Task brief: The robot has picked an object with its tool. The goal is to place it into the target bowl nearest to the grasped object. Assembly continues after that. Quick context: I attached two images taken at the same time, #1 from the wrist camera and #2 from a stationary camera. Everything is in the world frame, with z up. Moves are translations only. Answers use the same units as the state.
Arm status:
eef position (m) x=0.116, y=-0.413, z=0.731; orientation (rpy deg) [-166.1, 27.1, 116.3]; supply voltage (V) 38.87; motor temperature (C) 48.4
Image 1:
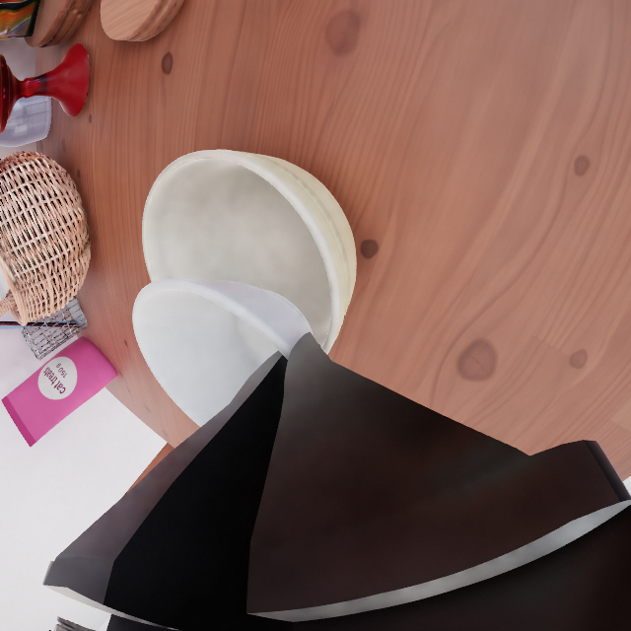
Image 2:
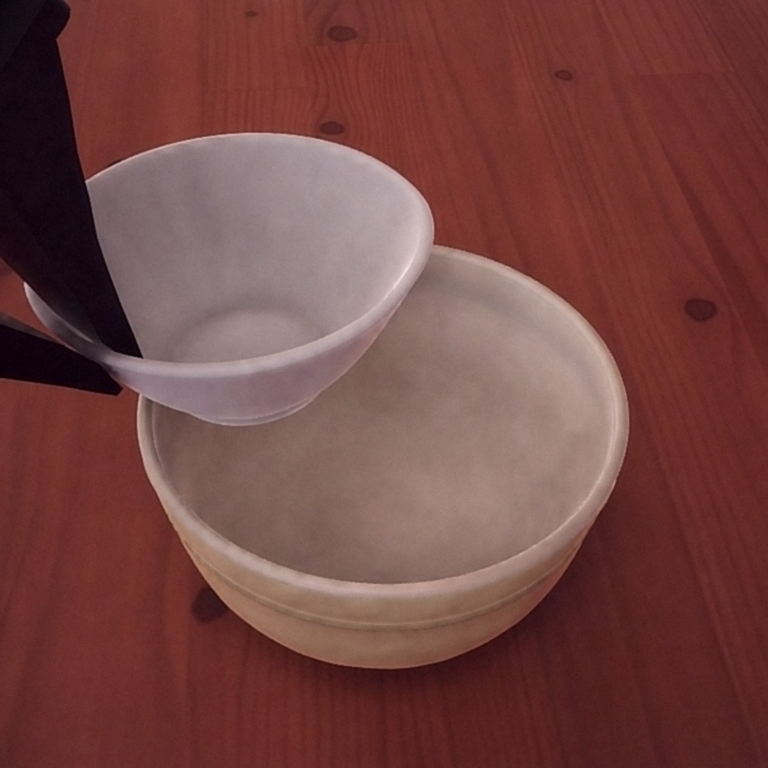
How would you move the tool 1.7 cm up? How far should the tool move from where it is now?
x=0.000, y=0.000, z=0.017

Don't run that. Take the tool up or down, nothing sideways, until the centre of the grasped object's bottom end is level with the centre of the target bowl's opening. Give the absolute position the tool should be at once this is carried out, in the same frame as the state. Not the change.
x=0.116, y=-0.413, z=0.729

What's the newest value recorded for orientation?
[-166.1, 27.1, 116.3]
